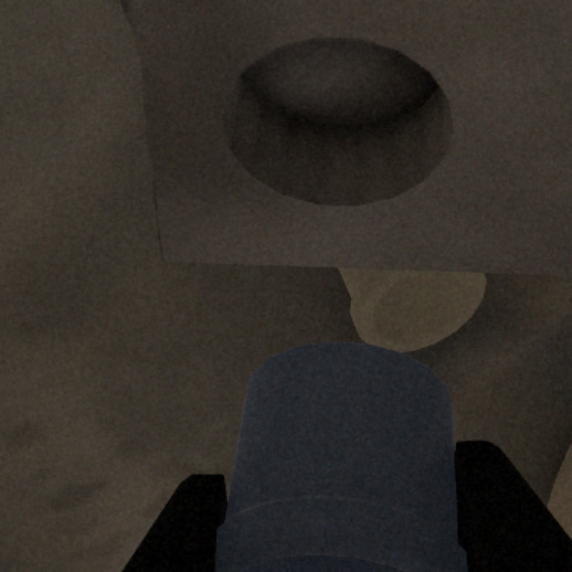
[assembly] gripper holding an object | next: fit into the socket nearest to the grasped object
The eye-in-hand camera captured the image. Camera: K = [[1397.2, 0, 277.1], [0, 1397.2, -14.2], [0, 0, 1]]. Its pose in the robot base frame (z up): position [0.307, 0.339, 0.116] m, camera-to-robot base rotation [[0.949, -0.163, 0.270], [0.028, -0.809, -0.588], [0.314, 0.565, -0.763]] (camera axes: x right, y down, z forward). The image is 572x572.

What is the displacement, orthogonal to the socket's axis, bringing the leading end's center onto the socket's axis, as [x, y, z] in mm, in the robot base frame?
[-2.2, 9.1, -0.6]
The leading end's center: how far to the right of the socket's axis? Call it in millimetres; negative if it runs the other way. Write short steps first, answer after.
Leading end at (348,396), socket at (337,125)
Gap along the axis ≈ 21.9 mm
Pushed straight in, it lands at (355,198)
Its miss has a component of 21.8 px to the right
Scale that way ≈ 10.98 px/mm
Offset = 21.8 / 10.98 = 2.0 mm
Answer: 2.0
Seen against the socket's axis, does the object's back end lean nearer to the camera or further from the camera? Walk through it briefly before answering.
If it were straight, the object would be seen about 54° from end-on
It's seen about 59° from end-on
Its back end leans 59 - 54 = 5° further from the camera, so its leading end points nearer to the camera
Answer: further
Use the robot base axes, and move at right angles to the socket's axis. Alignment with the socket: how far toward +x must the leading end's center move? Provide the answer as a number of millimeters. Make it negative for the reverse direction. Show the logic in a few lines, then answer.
Move to the right ≈ -2.0 mm, along [0.92, 0.03, 0.38]
Move further from the camera ≈ -9.1 mm, along [0.04, -1.00, -0.02]
x: -2.0 × 0.92 + -9.1 × 0.04 = -2.2 mm
Answer: -2.2
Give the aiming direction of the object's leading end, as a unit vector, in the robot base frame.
[0.40, 0.12, -0.91]
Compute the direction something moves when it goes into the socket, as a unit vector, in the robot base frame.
[0.38, 0.03, -0.92]
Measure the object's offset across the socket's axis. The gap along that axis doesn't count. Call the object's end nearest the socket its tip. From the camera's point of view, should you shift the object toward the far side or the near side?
The near side
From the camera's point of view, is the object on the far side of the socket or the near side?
The far side
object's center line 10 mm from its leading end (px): (341,514)
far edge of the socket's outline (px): (334,206)
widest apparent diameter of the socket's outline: 232 px
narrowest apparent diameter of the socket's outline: 167 px
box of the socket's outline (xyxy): [221, 37, 453, 205]
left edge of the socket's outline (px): (221,120)
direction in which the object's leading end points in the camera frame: [0.09, -0.68, 0.73]
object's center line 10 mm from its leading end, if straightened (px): (345,508)
